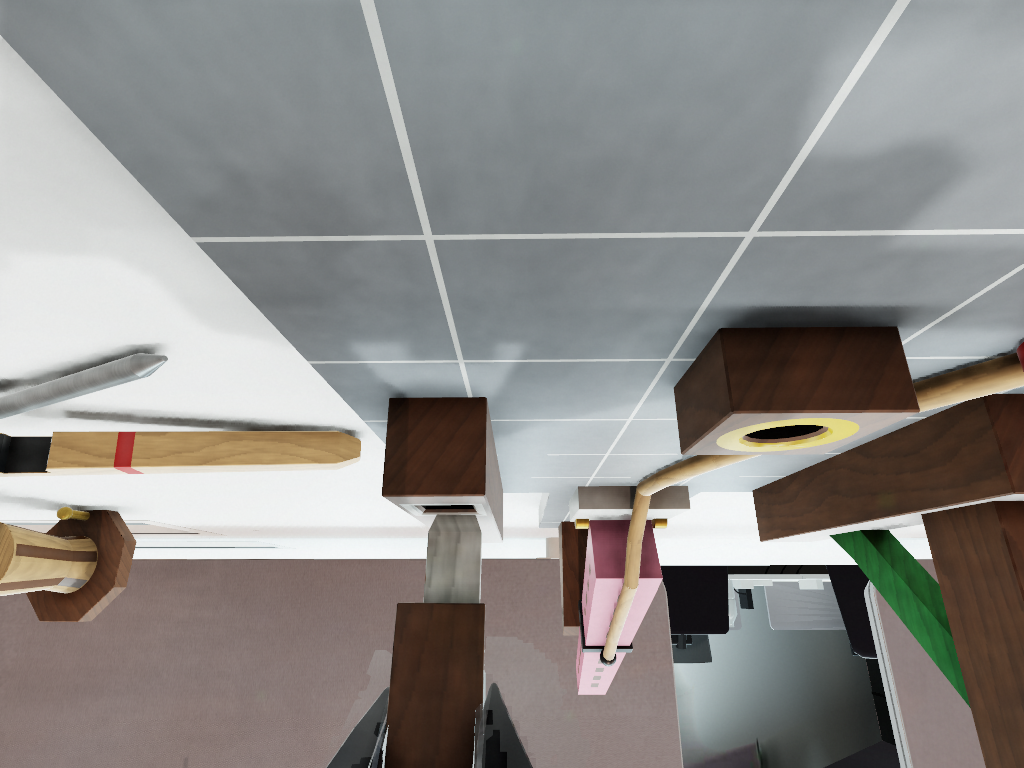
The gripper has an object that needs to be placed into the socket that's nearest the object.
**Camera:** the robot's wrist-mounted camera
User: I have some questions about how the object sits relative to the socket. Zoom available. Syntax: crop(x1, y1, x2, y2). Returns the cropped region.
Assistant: crop(320, 410, 650, 740)
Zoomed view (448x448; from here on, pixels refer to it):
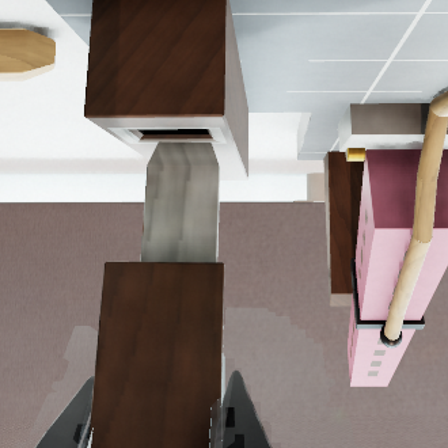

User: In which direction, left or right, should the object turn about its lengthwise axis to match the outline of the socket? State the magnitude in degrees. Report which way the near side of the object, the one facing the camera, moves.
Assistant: 3 degrees left

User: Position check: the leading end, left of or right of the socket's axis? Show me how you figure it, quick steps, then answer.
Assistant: Leading end at [186, 149], socket at [171, 135]
Gap along the axis ≈ 2.1 mm
Pushed straight in, it lands at [186, 134]
Its miss has a component of 15.5 px right
Scale that way ≈ 6.78 px/mm
Offset = 15.5 / 6.78 = 2.3 mm
Answer: Right

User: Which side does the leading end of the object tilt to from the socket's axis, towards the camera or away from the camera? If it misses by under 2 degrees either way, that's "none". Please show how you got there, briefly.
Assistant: Leading end at [186, 149]
30 mm back along its center line: [174, 383]
If it were straight, that would be at [179, 381]
The difference has a component of 3.6 px towards the camera
At about 1.35 px/mm, that's 3.6 / 1.35 = 2.7 mm
Its rear end leans asin(2.7 / 30) = 5° that way, so its leading end points away from the camera
Answer: Away

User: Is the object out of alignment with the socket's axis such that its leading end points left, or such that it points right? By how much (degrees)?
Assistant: 1 degree right

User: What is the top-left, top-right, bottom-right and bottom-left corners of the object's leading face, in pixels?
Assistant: [154, 140], [215, 141], [215, 156], [159, 156]
